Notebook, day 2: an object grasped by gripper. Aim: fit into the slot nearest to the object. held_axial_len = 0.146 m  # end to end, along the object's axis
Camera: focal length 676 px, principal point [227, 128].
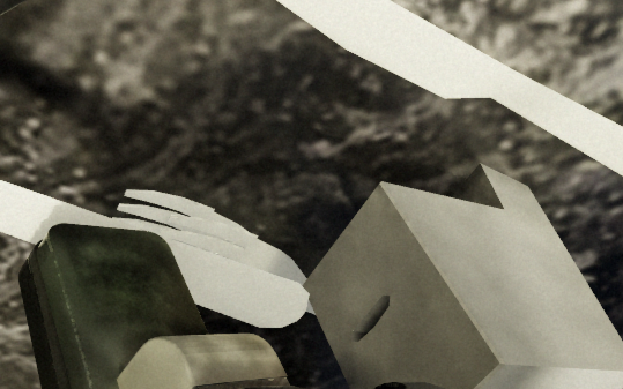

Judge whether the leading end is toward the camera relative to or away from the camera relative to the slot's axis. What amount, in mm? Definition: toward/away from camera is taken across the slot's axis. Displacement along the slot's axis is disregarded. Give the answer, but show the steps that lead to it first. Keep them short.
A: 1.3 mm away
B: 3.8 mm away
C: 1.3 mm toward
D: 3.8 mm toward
Leading end at [301, 313], slot at [370, 320]
Gap along the axis ≈ 21.3 mm
Pushed straight in, it lands at [383, 321]
Its miss has a component of 13.0 px toward the camera
Scale that way ≈ 3.42 px/mm
Offset = 13.0 / 3.42 = 3.8 mm
Answer: D
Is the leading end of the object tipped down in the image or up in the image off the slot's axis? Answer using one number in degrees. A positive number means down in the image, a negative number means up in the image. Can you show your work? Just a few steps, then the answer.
Leading end at [301, 313]
50 mm back along its center line: [52, 230]
If it were straight, that would be at [43, 288]
The difference has a component of 59.6 px up in the image
At about 6.48 px/mm, that's 59.6 / 6.48 = 9.2 mm
Its rear end leans asin(9.2 / 50) = 11° that way, so its leading end points down in the image
Answer: 11
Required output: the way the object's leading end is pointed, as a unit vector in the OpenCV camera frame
[0.85, 0.37, 0.38]
